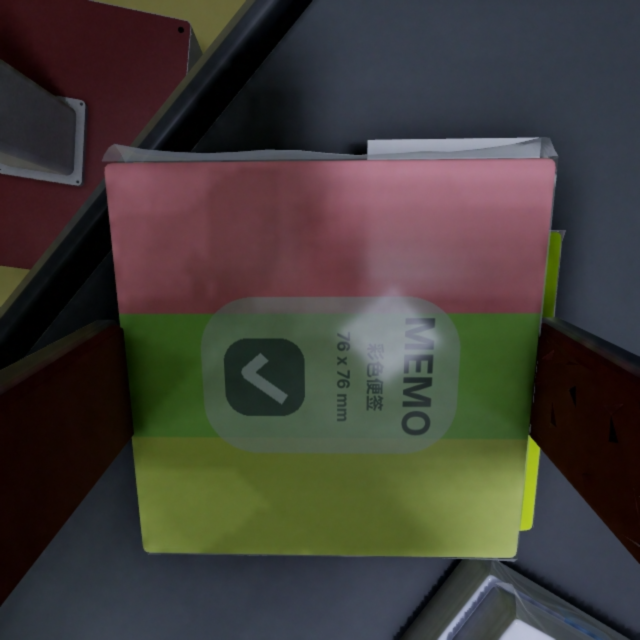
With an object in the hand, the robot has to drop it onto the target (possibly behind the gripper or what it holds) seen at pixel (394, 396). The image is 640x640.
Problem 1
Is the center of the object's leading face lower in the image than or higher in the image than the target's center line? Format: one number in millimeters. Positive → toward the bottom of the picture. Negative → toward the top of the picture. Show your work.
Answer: Leading end at [330, 365], target at [394, 396]
Gap along the axis ≈ 6.5 mm
Pushed straight on, it lands at [327, 357]
Its miss has a component of 41.7 px toward the top of the picture
Scale that way ≈ 4.09 px/mm
Offset = 41.7 / 4.09 = 10.2 mm
Answer: -10.2

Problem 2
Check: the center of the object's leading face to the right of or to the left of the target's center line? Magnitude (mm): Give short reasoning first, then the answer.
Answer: Leading end at [330, 365], target at [394, 396]
Gap along the axis ≈ 6.5 mm
Pushed straight on, it lands at [327, 357]
Its miss has a component of 67.7 px to the left
Scale that way ≈ 4.21 px/mm
Offset = 67.7 / 4.21 = 16.1 mm
Answer: Left, 16.1 mm

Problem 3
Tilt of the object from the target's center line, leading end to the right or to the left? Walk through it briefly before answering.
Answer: Leading end at [330, 365]
10 mm back along its center line: [330, 380]
If it were straight, that would be at [337, 380]
The difference has a component of 6.1 px to the left
At about 5.26 px/mm, that's 6.1 / 5.26 = 1.2 mm
Its tail end leans asin(1.2 / 10) = 7° that way, so its leading end points to the right
Answer: Right

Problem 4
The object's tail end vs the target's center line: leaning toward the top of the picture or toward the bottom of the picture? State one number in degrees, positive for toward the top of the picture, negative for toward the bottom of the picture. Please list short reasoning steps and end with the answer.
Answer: Leading end at [330, 365]
10 mm back along its center line: [330, 380]
If it were straight, that would be at [337, 380]
The difference has a component of 0.7 px toward the bottom of the picture
At about 5.08 px/mm, that's 0.7 / 5.08 = 0.1 mm
Its tail end leans asin(0.1 / 10) = 1° that way, so its leading end points toward the top of the picture
Answer: -1

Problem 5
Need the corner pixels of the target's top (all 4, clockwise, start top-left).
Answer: [217, 228], [567, 229], [536, 531], [232, 553]

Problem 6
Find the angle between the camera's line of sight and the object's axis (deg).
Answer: 17°
